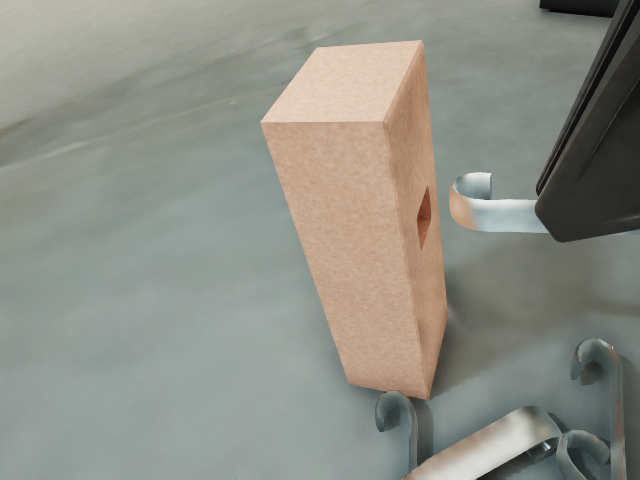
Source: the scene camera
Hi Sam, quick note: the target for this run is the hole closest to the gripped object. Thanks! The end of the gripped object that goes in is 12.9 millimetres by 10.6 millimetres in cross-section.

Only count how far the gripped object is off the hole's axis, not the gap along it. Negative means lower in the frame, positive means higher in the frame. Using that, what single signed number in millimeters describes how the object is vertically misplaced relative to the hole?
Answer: +5.2 mm
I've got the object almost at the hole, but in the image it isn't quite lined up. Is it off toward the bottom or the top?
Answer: top
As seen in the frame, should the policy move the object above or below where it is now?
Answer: Below
